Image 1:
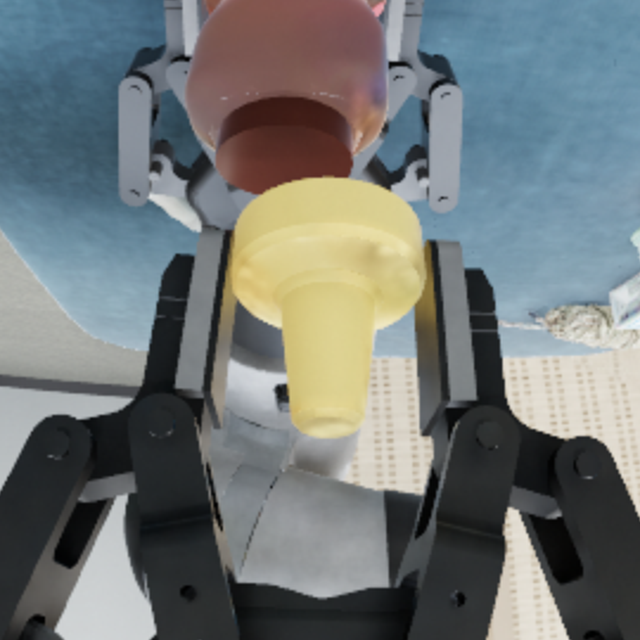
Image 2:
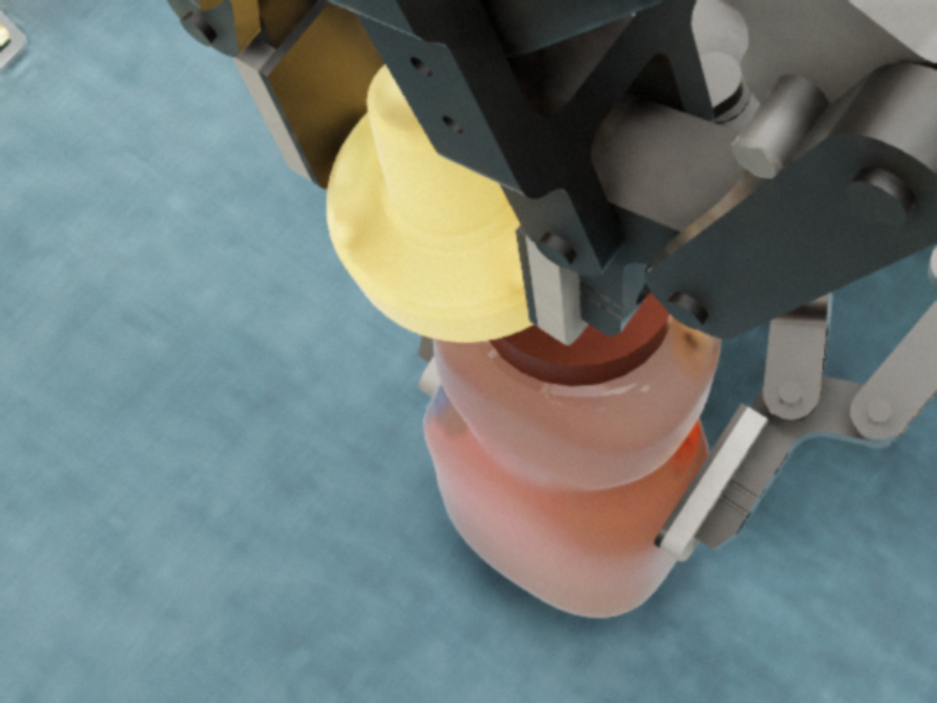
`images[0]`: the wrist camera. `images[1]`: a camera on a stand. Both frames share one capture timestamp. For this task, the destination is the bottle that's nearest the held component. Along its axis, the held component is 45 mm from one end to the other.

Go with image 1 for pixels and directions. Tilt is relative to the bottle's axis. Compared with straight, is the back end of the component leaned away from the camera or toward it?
Toward the camera
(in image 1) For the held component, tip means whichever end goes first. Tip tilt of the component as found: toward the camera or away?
As found, the tip is tilted 10° away from the camera.
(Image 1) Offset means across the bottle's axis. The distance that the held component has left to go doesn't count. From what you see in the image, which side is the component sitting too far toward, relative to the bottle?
The right
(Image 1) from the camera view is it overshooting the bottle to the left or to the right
to the right
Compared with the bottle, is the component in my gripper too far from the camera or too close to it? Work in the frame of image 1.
It's too close to the camera.
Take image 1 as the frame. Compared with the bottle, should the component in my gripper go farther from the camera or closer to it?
It should go farther from the camera.
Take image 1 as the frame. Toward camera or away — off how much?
15.5 mm toward the camera.
